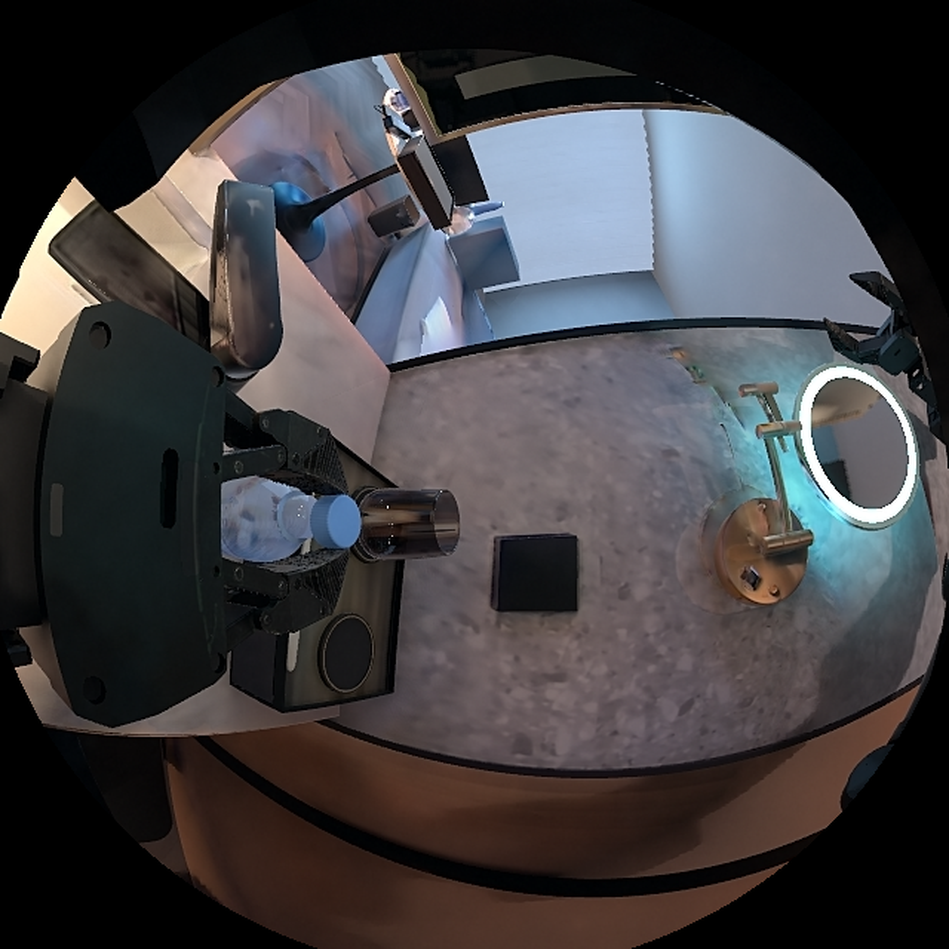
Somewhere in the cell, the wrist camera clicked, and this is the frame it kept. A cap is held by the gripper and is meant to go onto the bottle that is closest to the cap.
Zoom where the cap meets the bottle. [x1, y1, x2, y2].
[230, 420, 380, 570]
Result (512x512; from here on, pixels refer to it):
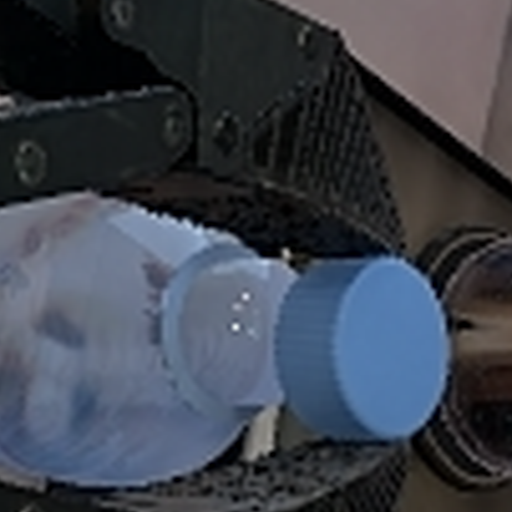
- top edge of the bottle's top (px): (267, 257)
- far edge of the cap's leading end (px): (391, 347)
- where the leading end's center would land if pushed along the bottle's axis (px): (290, 349)
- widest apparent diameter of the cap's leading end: 179 px
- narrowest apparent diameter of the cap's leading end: 118 px
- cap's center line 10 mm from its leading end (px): (379, 349)
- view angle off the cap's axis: 47°
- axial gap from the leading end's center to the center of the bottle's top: 11.2 mm
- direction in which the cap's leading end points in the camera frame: [-0.95, 0.08, 0.31]
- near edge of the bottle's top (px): (215, 332)
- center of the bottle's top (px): (269, 331)
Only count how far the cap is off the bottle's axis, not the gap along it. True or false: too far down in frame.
True
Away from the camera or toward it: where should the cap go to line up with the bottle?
Toward it
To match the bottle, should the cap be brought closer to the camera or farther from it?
Closer
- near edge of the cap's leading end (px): (273, 351)
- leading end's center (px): (335, 349)
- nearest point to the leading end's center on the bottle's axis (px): (314, 330)
